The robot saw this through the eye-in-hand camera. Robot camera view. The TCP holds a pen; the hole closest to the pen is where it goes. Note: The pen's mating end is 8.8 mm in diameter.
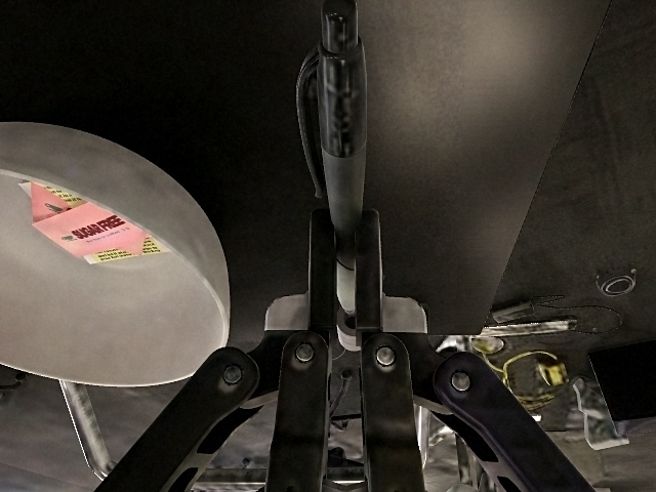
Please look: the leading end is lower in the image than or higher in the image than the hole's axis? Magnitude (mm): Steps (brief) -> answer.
Leading end at x=349, y=310, hole at x=354, y=318
Gap along the axis ≈ 24.5 mm
Pushed straight in, it lands at x=349, y=323
Its miss has a component of 4.6 px down in the image
Scale that way ≈ 1.95 px/mm
Offset = 4.6 / 1.95 = 2.4 mm
Answer: 2.4 mm lower

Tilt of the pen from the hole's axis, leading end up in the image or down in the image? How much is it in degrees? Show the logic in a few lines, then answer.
Leading end at x=349, y=310
50 mm back along its center line: x=347, y=261
If it were straight, that would be at x=348, y=270
The difference has a component of 9.9 px up in the image
At about 2.65 px/mm, that's 9.9 / 2.65 = 3.7 mm
Its back end leans asin(3.7 / 50) = 4° that way, so its leading end points down in the image
Answer: 4 degrees down
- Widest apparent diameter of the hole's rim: 22 px
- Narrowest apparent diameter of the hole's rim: 21 px
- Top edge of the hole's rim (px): x=353, y=308
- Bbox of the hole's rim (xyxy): [343, 308, 364, 329]
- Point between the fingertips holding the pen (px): x=346, y=223
